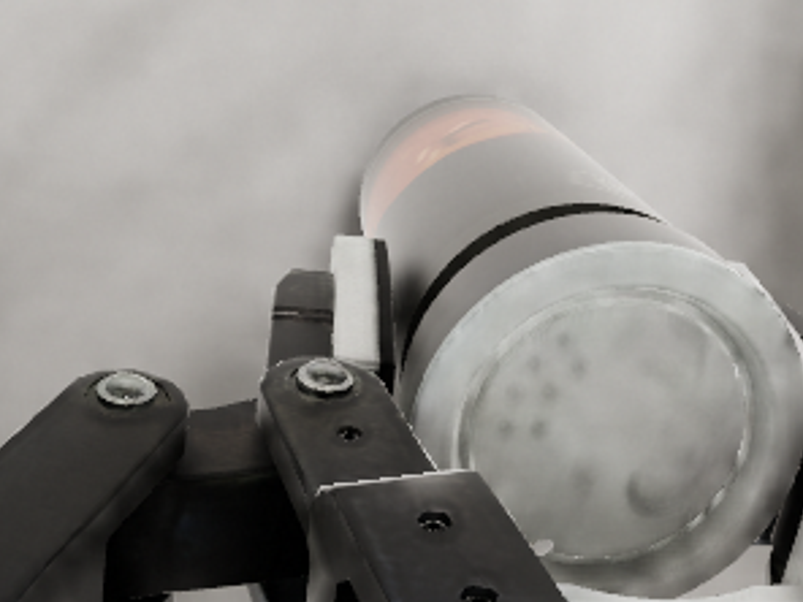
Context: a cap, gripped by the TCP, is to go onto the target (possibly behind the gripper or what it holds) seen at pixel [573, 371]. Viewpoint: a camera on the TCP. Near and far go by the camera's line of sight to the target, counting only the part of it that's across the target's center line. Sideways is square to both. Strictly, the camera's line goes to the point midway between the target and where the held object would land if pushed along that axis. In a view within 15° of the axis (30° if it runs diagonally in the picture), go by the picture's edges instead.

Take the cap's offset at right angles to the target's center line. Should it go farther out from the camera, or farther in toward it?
Farther out from the camera, 2.1 mm.
